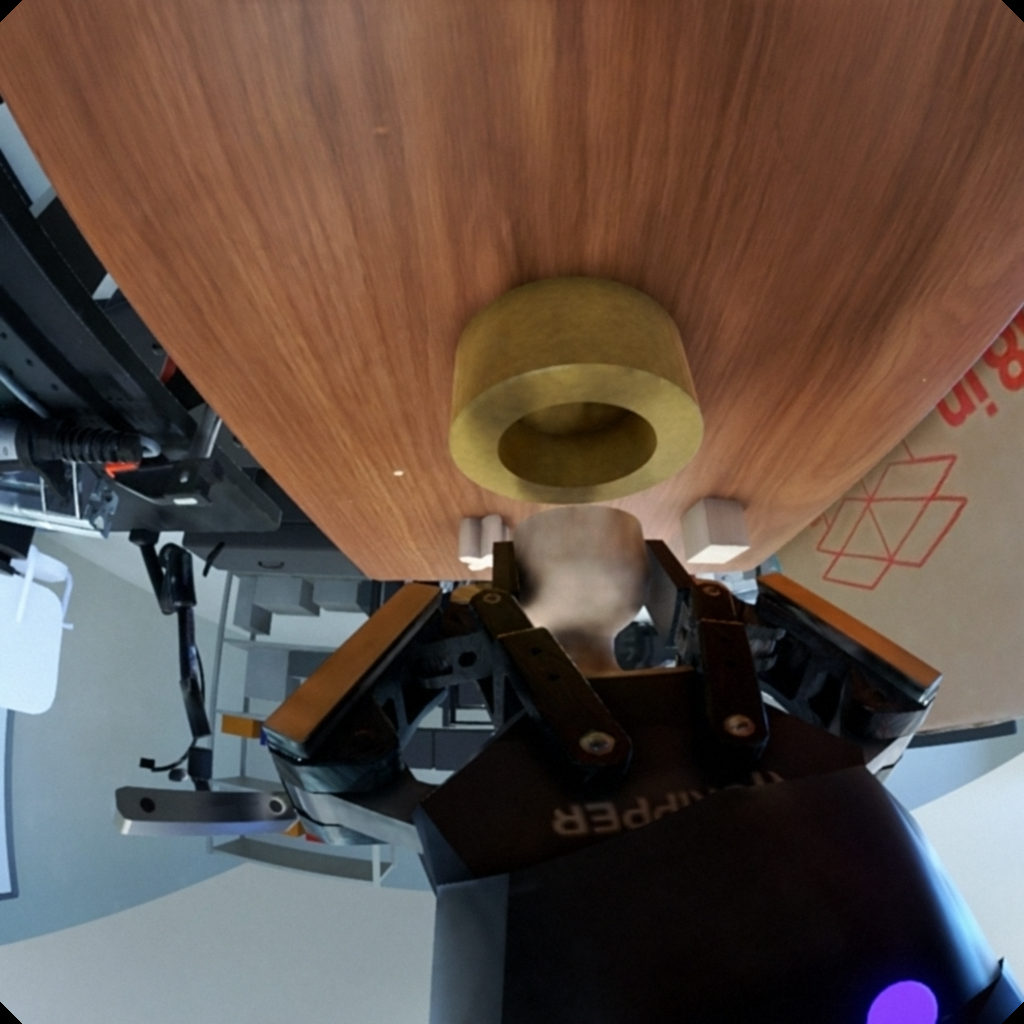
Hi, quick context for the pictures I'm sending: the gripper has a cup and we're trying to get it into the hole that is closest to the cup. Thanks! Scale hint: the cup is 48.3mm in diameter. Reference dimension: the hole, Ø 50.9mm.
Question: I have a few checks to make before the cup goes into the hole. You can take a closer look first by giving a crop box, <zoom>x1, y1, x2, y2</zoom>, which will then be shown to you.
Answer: <zoom>370, 340, 820, 790</zoom>
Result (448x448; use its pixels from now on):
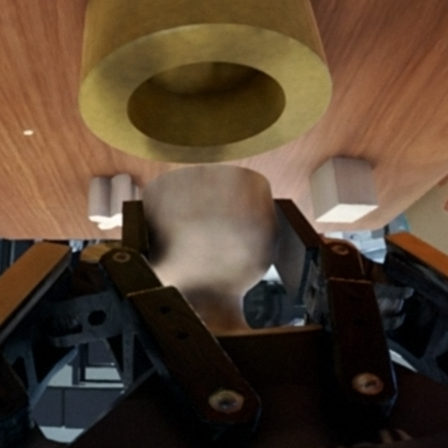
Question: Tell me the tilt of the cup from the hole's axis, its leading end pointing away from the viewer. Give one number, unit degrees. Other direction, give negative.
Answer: +1
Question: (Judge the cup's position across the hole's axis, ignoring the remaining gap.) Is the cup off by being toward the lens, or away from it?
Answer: Away from the lens, 27.7 mm.
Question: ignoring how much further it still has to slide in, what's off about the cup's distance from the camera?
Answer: it's too far
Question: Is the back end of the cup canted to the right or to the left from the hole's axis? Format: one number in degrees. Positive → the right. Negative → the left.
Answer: +1
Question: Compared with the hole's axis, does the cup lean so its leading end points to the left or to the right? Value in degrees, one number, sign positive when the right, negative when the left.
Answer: -1
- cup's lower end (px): (206, 193)
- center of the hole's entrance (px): (206, 110)
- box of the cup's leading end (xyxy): [141, 163, 270, 216]
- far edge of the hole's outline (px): (209, 146)
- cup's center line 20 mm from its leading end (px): (209, 247)
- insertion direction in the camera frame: [0.00, -0.91, 0.42]
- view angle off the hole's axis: 58 deg
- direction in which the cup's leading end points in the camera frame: [-0.01, -0.90, 0.44]
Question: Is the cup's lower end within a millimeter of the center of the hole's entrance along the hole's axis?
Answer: no
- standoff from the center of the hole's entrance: 0.0171 m
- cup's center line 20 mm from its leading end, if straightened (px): (209, 247)
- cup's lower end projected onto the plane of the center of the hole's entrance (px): (203, 149)
